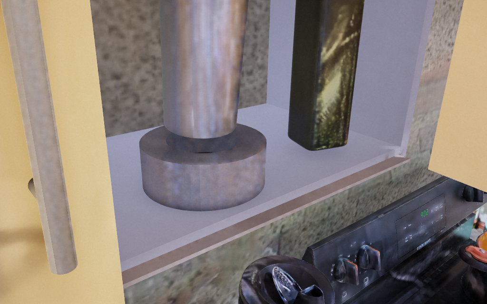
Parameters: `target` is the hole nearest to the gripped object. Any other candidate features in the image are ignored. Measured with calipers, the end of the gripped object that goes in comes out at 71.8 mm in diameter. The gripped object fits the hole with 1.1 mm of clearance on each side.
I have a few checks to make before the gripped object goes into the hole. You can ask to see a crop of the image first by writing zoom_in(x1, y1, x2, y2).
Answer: zoom_in(80, 0, 310, 230)
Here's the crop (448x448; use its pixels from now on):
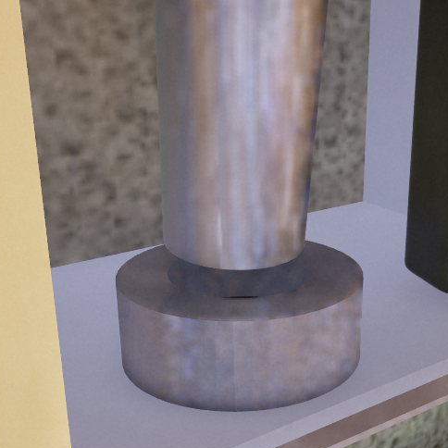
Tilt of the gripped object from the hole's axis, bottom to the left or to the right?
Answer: left
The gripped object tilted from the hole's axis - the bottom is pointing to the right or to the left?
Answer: left
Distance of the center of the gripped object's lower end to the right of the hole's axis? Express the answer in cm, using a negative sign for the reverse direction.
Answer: -0.30
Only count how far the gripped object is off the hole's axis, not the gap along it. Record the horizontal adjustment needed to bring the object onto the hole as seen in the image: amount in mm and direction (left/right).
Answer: 3.0 mm right
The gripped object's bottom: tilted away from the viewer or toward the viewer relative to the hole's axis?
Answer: away
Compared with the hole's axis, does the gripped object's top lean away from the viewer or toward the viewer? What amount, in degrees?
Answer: 4° toward
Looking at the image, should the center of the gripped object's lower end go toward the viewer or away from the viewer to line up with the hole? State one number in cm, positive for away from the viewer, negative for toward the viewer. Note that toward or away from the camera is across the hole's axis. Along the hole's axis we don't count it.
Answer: -0.22
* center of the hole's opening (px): (241, 270)
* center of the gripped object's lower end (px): (234, 241)
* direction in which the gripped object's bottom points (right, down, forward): [-0.07, 0.89, 0.44]
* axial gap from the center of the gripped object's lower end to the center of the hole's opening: 1.48 cm
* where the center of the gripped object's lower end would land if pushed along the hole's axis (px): (235, 269)
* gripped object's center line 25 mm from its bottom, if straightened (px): (233, 193)
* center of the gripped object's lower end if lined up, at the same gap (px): (240, 243)
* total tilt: 5°
